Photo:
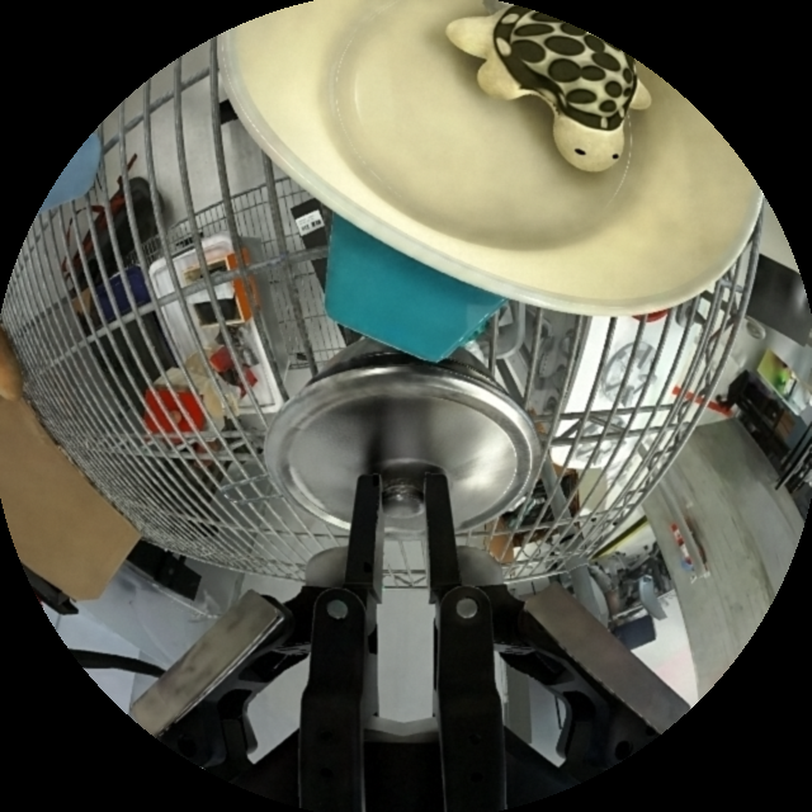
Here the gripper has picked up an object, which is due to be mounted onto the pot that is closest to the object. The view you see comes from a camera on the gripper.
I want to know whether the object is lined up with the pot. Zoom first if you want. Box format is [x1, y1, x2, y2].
[240, 160, 660, 580]
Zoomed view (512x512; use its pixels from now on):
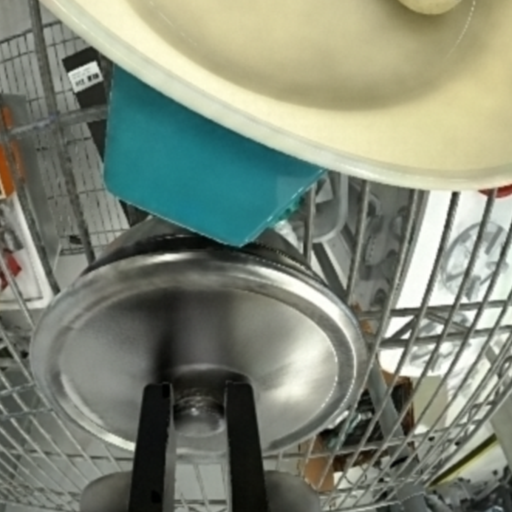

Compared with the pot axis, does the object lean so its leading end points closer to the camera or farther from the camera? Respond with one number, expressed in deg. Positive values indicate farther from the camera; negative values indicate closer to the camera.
-2

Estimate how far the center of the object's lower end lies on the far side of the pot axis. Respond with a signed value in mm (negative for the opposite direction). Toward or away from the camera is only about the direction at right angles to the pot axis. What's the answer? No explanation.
-5.7

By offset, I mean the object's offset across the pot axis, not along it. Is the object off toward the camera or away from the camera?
toward the camera

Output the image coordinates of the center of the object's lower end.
(198, 393)

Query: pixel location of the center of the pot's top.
(200, 368)

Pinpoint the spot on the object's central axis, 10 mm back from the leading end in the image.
(198, 423)

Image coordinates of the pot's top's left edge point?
(58, 360)

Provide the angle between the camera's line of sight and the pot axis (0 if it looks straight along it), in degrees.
50

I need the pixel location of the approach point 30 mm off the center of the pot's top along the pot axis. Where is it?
(198, 449)

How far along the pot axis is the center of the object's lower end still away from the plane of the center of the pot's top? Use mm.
14.6 mm

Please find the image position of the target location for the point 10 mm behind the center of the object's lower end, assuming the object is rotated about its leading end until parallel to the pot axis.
(197, 423)

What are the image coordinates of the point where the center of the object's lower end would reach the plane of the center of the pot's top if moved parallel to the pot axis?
(199, 356)
